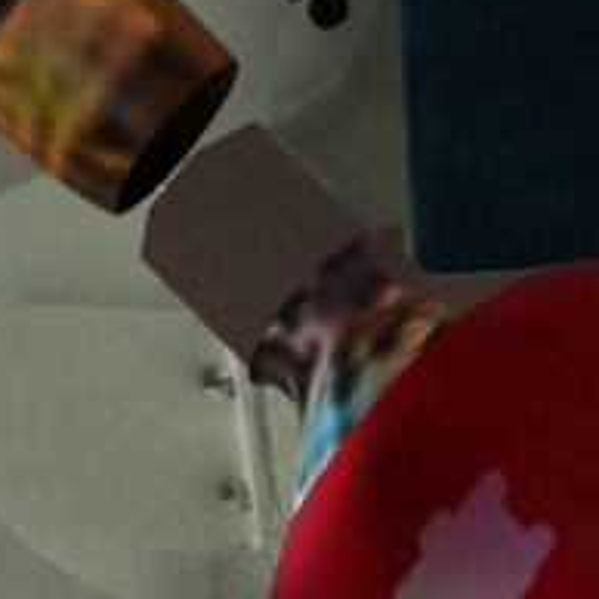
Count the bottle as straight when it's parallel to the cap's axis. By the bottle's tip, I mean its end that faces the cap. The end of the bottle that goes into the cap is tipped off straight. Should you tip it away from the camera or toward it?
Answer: toward
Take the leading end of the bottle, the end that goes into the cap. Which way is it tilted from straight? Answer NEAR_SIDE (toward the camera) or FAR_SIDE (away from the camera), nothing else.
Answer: FAR_SIDE
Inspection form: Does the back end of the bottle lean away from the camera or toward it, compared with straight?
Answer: The back end leans 17° toward the camera.
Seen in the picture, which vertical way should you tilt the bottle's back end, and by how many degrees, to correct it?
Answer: Up, 5°
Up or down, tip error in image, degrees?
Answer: Up 5°
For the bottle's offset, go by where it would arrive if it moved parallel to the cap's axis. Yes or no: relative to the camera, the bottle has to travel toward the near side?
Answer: No
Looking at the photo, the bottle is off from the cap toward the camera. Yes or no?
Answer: Yes
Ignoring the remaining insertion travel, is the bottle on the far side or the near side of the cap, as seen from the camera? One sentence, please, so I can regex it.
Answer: It is on the near side.
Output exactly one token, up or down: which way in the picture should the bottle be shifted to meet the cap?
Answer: up
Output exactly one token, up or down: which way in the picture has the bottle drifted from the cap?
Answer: down
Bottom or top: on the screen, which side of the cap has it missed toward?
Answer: bottom
